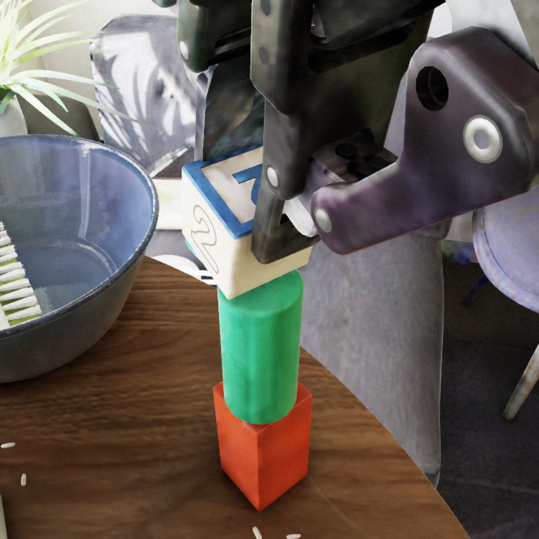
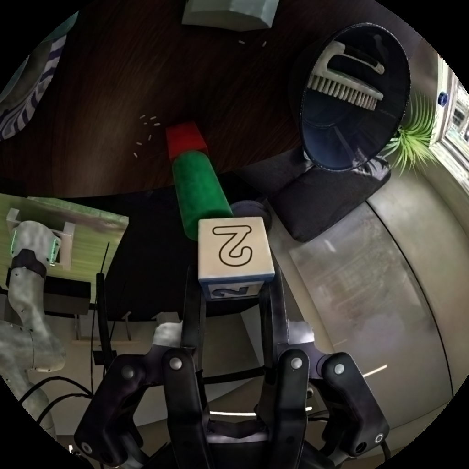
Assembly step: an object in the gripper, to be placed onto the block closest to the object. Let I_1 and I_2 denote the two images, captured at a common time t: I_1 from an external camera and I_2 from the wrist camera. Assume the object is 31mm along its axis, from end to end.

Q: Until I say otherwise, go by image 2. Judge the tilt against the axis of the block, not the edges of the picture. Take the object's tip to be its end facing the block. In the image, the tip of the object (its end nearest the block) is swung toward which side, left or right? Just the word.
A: right
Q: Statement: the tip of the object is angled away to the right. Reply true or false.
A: true
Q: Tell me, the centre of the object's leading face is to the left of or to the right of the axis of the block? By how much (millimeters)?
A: 8 mm right
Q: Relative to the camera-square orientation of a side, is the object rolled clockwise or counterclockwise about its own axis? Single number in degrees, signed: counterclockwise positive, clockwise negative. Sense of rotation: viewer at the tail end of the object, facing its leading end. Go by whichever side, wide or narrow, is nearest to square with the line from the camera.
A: -5.0
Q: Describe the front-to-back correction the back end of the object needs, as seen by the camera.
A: Leaning away from the camera
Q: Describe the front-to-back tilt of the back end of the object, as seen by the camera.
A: Leaning toward the camera
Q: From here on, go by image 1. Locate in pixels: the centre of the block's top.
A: [260, 282]
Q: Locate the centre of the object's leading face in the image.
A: [244, 248]
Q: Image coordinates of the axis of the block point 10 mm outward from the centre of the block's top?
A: [259, 259]
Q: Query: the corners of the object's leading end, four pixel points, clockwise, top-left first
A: [181, 232], [259, 201], [308, 264], [227, 301]
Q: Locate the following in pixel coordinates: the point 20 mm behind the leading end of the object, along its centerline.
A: [249, 207]
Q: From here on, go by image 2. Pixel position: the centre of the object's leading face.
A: [229, 235]
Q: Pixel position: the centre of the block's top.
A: [210, 227]
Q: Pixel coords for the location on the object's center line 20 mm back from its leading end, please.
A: [233, 269]
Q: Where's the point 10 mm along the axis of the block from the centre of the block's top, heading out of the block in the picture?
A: [215, 241]
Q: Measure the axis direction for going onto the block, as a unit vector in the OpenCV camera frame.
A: [-0.33, -0.79, 0.52]
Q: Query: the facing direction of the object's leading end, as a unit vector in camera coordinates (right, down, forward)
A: [-0.10, -0.82, 0.57]
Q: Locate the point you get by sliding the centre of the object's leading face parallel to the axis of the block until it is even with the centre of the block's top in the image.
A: [224, 223]
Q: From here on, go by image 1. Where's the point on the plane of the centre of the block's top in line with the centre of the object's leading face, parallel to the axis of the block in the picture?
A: [245, 268]
